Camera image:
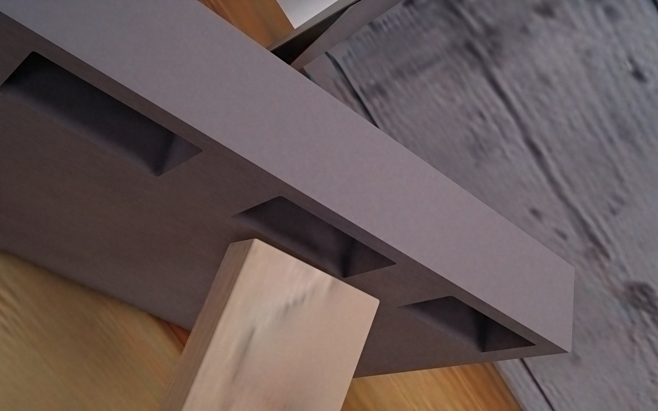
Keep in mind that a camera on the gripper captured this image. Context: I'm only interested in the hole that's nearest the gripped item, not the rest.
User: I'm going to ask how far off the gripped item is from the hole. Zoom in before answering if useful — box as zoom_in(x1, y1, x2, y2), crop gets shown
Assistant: zoom_in(160, 91, 480, 411)
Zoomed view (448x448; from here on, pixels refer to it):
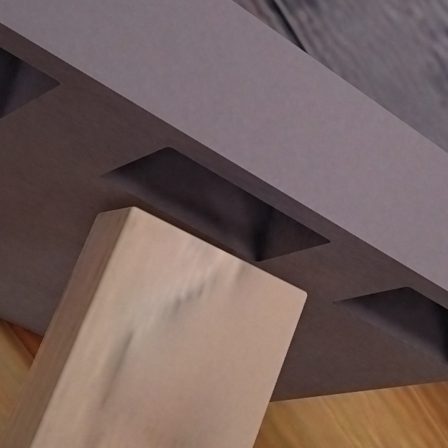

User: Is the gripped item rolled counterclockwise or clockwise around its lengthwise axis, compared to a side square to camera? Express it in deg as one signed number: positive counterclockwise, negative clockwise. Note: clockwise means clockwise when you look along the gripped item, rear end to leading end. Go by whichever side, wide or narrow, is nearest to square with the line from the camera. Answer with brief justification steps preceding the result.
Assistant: Across its leading end, its midline runs from (114, 207) to (285, 292)
Square to the camera, that would run from (108, 213) to (297, 289)
So it's rolled about 22° clockwise
Answer: -22

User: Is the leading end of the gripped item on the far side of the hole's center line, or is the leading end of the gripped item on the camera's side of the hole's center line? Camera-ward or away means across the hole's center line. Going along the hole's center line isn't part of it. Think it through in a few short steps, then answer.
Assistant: Leading end at (203, 251), hole at (217, 209)
Gap along the axis ≈ 6.0 mm
Pushed straight in, it lands at (211, 213)
Its miss has a component of 5.5 px away from the camera
Scale that way ≈ 2.96 px/mm
Offset = 5.5 / 2.96 = 1.9 mm
Answer: Far side

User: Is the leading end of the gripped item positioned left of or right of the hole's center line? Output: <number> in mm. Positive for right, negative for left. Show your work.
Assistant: Leading end at (203, 251), hole at (217, 209)
Gap along the axis ≈ 6.0 mm
Pushed straight in, it lands at (211, 213)
Its miss has a component of 4.3 px left
Scale that way ≈ 6.98 px/mm
Offset = 4.3 / 6.98 = 0.6 mm
Answer: -0.6

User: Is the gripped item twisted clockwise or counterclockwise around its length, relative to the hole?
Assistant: Counterclockwise

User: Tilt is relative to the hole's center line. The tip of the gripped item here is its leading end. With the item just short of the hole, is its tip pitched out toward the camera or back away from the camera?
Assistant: Out toward the camera

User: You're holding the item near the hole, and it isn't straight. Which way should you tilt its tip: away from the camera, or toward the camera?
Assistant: away

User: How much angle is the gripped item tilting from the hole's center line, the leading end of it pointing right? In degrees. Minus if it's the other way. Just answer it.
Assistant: 9

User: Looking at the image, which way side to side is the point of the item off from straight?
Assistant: Right

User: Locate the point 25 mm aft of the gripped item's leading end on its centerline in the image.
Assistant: (135, 421)

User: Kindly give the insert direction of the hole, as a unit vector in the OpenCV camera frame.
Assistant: [0.19, -0.86, 0.47]

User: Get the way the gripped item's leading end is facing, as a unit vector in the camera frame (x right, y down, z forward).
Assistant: [0.36, -0.89, 0.29]
